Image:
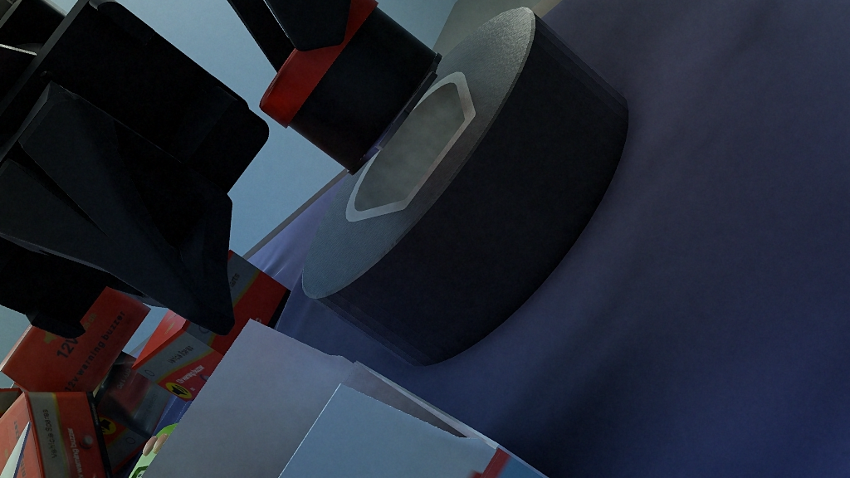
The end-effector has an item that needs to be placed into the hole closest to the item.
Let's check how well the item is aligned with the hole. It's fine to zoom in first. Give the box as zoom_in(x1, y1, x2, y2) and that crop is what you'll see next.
zoom_in(300, 0, 590, 290)
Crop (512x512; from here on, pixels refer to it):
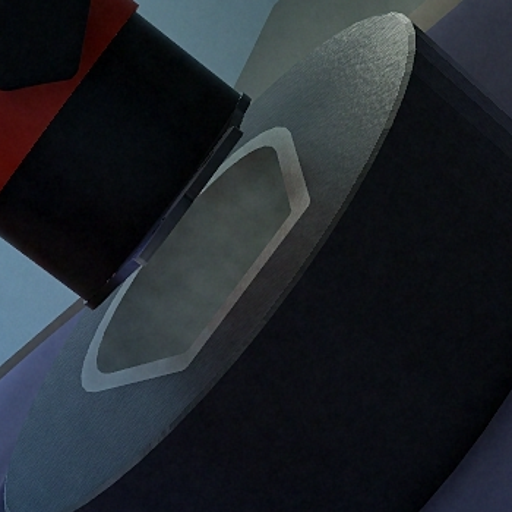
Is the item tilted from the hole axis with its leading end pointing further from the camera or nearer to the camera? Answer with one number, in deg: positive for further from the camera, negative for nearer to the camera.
-8
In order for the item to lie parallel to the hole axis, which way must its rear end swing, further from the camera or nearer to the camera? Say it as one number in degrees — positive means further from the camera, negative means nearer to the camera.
-8
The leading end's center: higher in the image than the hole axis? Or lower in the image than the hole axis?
Higher
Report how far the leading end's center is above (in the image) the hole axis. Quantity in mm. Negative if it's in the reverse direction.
7
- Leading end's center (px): [174, 203]
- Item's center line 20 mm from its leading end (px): [88, 137]
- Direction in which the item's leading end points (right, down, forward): [0.79, 0.59, 0.18]
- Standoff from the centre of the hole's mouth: 10 mm
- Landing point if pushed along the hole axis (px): [213, 235]
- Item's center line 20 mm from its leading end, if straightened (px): [90, 137]
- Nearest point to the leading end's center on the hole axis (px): [153, 231]
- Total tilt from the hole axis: 8 degrees
